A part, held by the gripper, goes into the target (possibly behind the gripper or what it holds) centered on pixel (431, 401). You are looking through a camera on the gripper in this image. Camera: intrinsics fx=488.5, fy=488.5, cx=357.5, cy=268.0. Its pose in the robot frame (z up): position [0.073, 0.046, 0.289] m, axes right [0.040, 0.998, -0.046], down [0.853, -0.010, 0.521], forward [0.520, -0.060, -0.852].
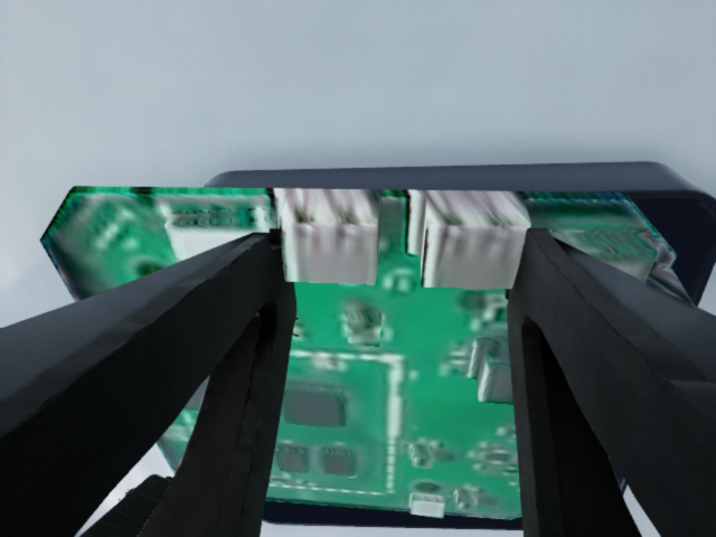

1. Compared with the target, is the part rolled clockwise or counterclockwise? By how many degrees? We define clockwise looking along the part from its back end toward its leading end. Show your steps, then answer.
Across its leading end, its midline runs from (127, 382) to (598, 408)
Matched to the target, that would run from (127, 383) to (599, 407)
So it's rolled about 0°
So: 0°
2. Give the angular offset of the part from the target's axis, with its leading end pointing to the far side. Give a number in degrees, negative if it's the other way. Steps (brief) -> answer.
If it were straight, the part would be seen about 46° from end-on
It's seen about 55° from end-on
Its back end leans 55 - 46 = 9° to the far side, so its leading end points to the near side
So: -9
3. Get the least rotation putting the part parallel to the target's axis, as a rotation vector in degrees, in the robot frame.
[-3, -9, 0]
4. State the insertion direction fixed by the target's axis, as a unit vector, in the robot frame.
[0.00, 0.00, -1.00]
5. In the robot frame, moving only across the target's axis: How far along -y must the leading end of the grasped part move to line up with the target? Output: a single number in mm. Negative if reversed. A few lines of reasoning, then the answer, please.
Move right ≈ 18.6 mm, along [-0.02, 1.00, 0.00]
Move to the far side ≈ 13.7 mm, along [1.00, 0.02, 0.00]
y: 18.6 × 1.0 + 13.7 × 0.02 = 18.9 mm
So: -18.9
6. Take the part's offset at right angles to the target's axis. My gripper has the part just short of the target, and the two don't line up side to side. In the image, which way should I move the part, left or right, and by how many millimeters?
Right, 18.6 mm
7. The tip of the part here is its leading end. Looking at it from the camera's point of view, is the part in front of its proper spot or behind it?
front
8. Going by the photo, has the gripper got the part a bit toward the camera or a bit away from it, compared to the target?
A bit toward the camera, 13.7 mm.
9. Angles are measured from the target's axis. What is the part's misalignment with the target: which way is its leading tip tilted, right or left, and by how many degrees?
Right, 3 degrees
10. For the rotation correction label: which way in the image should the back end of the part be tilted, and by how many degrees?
Right, 3°
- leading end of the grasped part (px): (351, 394)
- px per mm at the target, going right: 4.0
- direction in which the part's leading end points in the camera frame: [0.09, -0.64, 0.76]
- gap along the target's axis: 11.1 mm
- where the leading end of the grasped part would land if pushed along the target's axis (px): (354, 360)
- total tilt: 9°
